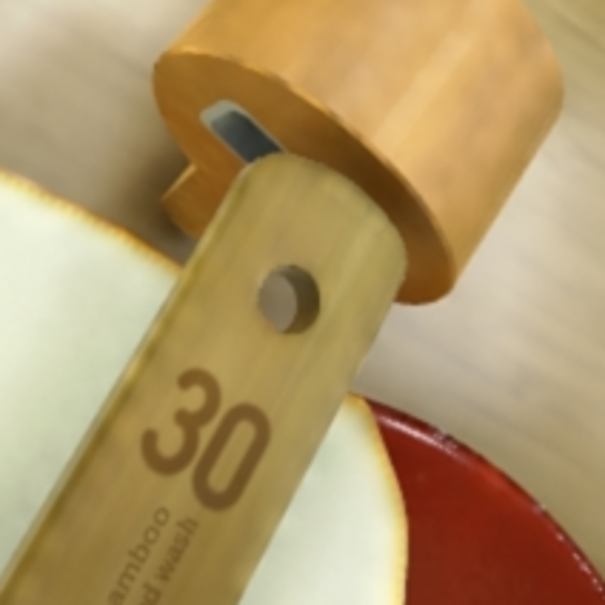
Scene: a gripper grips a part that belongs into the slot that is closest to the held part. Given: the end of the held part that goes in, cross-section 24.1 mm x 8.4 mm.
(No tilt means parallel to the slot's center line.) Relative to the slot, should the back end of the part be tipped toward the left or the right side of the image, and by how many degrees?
Toward the left side, 6 degrees

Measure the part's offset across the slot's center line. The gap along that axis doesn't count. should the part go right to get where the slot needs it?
no

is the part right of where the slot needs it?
yes

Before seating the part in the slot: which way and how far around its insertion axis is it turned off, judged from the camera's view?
counterclockwise 4°

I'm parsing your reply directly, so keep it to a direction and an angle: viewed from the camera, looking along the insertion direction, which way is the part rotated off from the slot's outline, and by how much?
counterclockwise 4°

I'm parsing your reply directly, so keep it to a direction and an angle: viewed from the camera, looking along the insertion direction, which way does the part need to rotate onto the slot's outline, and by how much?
clockwise 4°

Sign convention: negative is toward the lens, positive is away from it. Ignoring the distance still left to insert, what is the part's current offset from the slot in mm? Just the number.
-17.8

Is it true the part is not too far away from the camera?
Yes

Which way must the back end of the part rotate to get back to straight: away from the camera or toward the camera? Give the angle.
Toward the camera, 3°

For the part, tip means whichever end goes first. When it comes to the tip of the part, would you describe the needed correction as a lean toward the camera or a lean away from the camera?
Away
